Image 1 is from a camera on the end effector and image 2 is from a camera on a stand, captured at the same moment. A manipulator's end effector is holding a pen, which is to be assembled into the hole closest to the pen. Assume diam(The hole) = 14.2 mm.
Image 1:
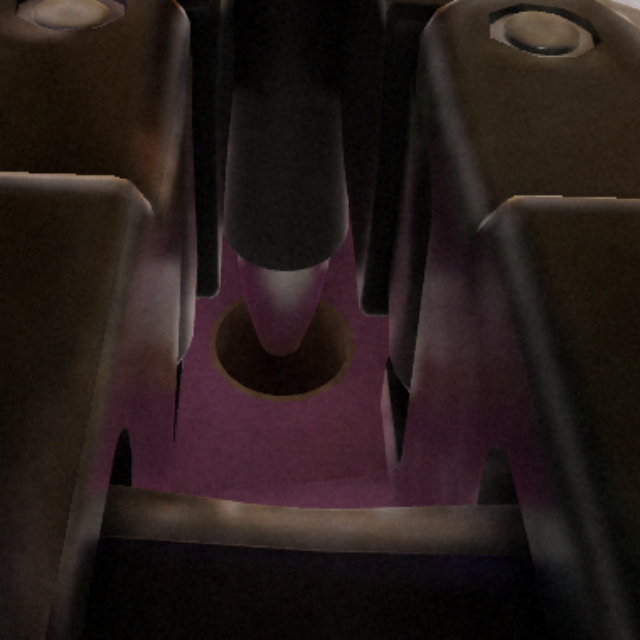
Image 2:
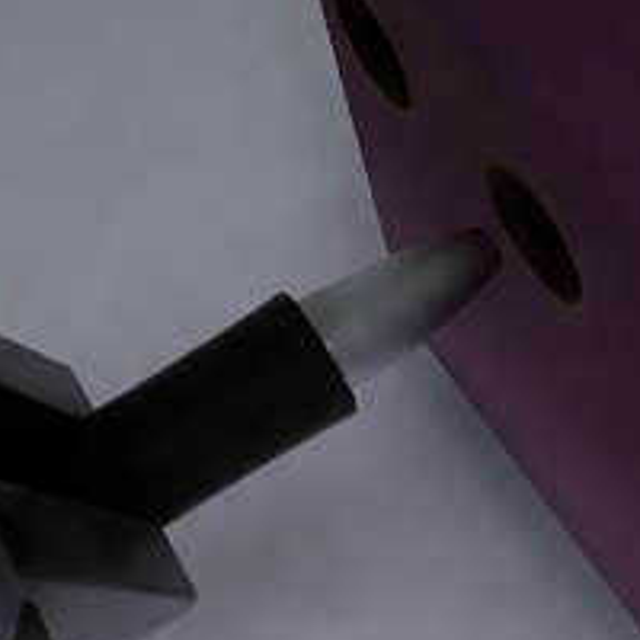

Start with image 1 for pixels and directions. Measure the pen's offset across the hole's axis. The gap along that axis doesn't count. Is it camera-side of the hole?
Yes.
